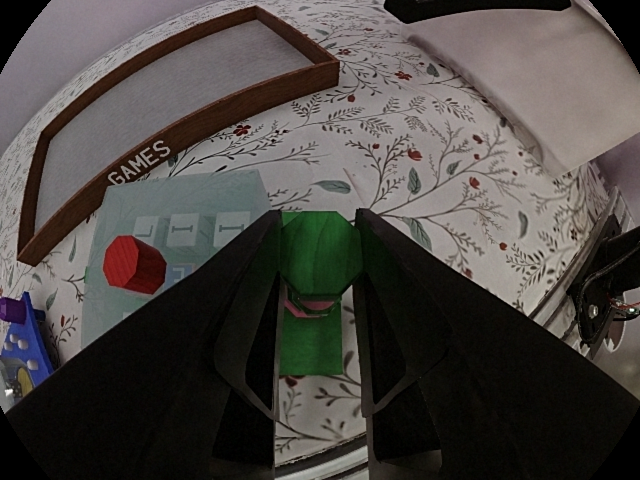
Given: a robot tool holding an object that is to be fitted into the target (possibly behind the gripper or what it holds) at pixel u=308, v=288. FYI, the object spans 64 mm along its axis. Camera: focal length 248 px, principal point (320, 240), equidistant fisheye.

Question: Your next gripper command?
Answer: Swing the object's upper end 3.5° toward the bottom of the picture, pivoting on its leading end. Move the object 4.5 mm to the left and 4.4 mm toward the top of the picture. Then push it straight in.
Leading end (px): (317, 293)
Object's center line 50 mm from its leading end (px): (318, 265)
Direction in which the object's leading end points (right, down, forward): [-0.02, 0.37, 0.93]
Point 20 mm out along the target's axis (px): (307, 282)
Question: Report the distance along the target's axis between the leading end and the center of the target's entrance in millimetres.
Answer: Unclear when looking along the axis: roughly 1 to 15 mm. A side view would help.
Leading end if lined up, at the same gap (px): (307, 284)
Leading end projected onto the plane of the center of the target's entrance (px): (317, 296)
